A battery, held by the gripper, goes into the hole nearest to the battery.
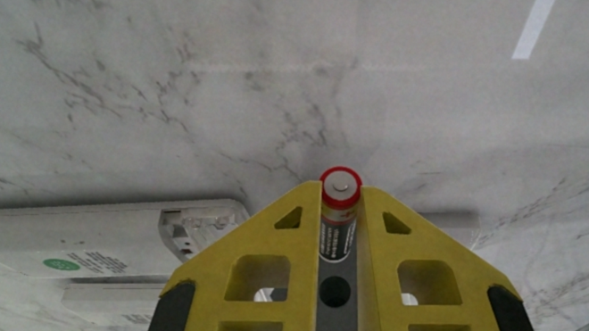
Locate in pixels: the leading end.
(333, 247)
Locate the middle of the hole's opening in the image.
(334, 291)
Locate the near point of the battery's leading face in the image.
(334, 263)
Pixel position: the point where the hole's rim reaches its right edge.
(351, 290)
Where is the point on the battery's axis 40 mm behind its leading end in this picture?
(339, 191)
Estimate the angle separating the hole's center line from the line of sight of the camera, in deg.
17.7 deg
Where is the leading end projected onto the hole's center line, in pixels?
(332, 256)
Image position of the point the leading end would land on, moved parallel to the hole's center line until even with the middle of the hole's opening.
(335, 283)
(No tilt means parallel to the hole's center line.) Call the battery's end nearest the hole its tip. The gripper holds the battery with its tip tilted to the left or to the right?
The tip is tilted to the left.
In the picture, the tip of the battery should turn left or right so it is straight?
right
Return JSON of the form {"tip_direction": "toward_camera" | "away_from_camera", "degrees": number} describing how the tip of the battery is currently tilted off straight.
{"tip_direction": "away_from_camera", "degrees": 4.6}
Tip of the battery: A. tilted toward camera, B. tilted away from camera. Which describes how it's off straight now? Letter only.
B
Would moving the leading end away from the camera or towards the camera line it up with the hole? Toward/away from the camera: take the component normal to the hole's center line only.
Towards
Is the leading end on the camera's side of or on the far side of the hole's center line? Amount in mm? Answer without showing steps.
Far side, 2.9 mm
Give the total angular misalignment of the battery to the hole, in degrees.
5.7 deg
